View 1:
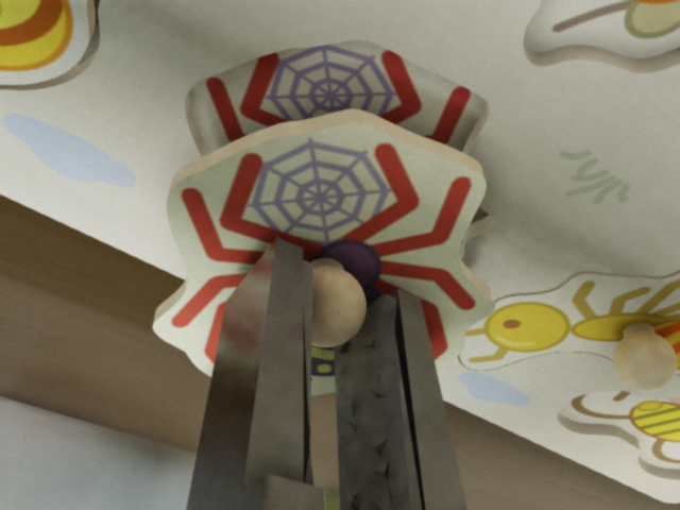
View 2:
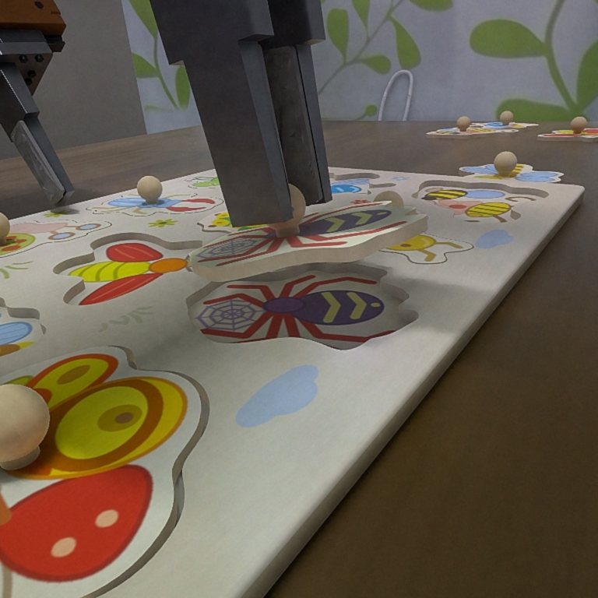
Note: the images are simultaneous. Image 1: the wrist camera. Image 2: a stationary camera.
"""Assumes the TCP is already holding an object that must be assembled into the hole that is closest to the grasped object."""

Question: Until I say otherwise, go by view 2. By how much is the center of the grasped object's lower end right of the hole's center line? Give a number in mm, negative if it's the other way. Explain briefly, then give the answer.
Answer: Leading end at (306, 243), hole at (299, 299)
Gap along the axis ≈ 16.5 mm
Pushed straight in, it lands at (308, 298)
Its miss has a component of 8.7 px right
Scale that way ≈ 3.52 px/mm
Offset = 8.7 / 3.52 = 2.5 mm
=> 2.5
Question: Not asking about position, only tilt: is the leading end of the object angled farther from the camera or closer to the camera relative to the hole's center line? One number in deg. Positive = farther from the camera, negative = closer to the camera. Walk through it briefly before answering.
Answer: Leading end at (306, 243)
10 mm back along its center line: (298, 206)
If it were straight, that would be at (304, 206)
The difference has a component of 1.0 px farther from the camera
At about 0.94 px/mm, that's 1.0 / 0.94 = 1.1 mm
Its rear end leans asin(1.1 / 10) = 6° that way, so its leading end points closer to the camera
=> -6
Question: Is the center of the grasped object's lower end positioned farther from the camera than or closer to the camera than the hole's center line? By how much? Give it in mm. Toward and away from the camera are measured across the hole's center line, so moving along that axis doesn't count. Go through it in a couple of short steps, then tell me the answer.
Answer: View 2: leading end at (306, 243), hole at (299, 299)
View 1: leading end at (320, 274), hole at (328, 191)
Let g be the gap along the axis, d the offset away from view 2's camera, and s the offset to the right in view 2
s ≈ 2.5 mm
In view 2 it looks 15.2 mm out along the axis: 0.91 g + 0.41 d = 15.2
In view 1 it looks 0.4 mm across the axis (right is positive): 1.0 d + 0.05 s = 0.4
Solving: g = 16.6 mm, d = 0.3 mm
=> Farther, 0.3 mm
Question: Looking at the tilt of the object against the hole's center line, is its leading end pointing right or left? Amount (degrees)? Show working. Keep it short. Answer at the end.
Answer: Leading end at (306, 243)
10 mm back along its center line: (298, 206)
If it were straight, that would be at (304, 206)
The difference has a component of 6.2 px left
At about 3.79 px/mm, that's 6.2 / 3.79 = 1.6 mm
Its rear end leans asin(1.6 / 10) = 9° that way, so its leading end points right
=> Right, 9°
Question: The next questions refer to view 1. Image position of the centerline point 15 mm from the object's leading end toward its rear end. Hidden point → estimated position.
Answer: (322, 344)
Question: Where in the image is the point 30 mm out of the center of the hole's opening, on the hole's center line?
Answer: (311, 336)
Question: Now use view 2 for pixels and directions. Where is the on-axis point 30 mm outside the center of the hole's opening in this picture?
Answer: (294, 194)
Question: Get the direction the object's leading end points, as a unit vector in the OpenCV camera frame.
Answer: [0.21, 0.93, 0.31]
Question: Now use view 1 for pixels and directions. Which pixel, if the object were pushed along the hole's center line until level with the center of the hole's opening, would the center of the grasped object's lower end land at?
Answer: (329, 200)
